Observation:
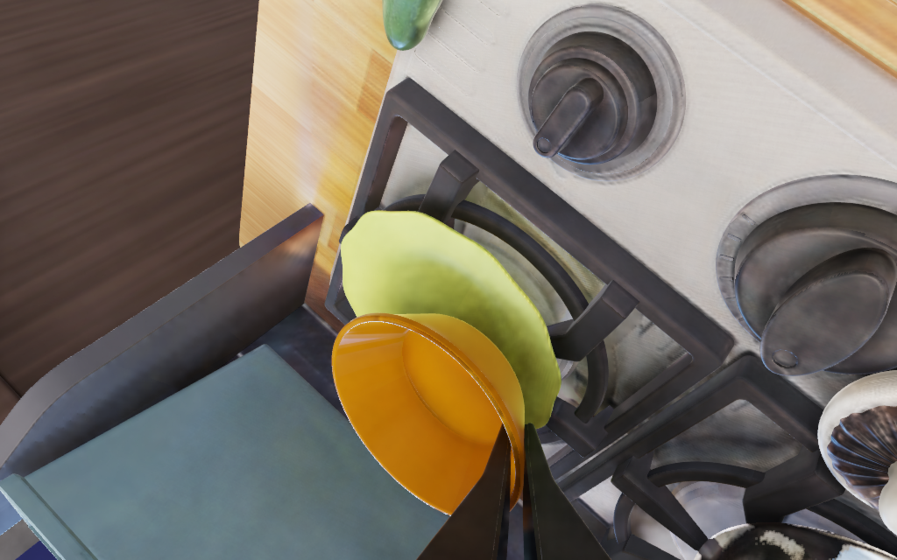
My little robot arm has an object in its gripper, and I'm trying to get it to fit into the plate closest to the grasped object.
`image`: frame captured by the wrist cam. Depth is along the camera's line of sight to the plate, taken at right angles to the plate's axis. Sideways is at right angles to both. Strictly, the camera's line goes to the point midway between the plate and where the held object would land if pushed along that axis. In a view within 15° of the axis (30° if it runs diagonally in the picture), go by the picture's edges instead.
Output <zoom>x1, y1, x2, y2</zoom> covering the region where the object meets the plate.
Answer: <zoom>320, 140, 710, 530</zoom>
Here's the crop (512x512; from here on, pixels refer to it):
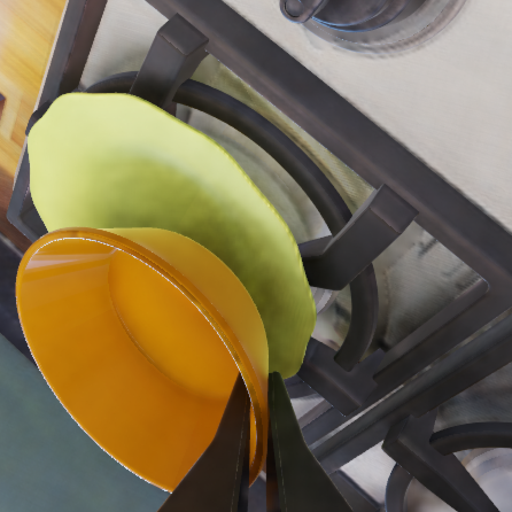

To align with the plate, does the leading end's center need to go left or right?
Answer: left

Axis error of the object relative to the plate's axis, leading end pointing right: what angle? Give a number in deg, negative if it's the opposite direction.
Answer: 3

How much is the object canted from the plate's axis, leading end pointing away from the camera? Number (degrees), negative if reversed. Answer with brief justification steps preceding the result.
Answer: If it were straight, the object would be seen about 57° from end-on
It's seen about 53° from end-on
Its rear end leans 57 - 53 = 4° closer to the camera, so its leading end points farther from the camera
Answer: 4

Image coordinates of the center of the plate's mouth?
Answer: (153, 252)

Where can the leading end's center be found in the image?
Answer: (187, 312)

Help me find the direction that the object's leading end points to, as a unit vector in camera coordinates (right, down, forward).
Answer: [0.59, -0.45, 0.67]

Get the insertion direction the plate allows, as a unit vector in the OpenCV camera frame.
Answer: [0.59, -0.52, 0.62]

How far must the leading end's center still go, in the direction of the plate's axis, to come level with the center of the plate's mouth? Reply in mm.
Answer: 6.3 mm

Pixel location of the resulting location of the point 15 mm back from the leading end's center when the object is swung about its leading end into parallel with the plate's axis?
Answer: (154, 347)

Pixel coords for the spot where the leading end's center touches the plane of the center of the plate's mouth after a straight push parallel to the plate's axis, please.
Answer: (200, 298)

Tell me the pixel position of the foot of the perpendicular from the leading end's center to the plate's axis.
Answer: (140, 265)

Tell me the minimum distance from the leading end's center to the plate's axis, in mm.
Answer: 18.2
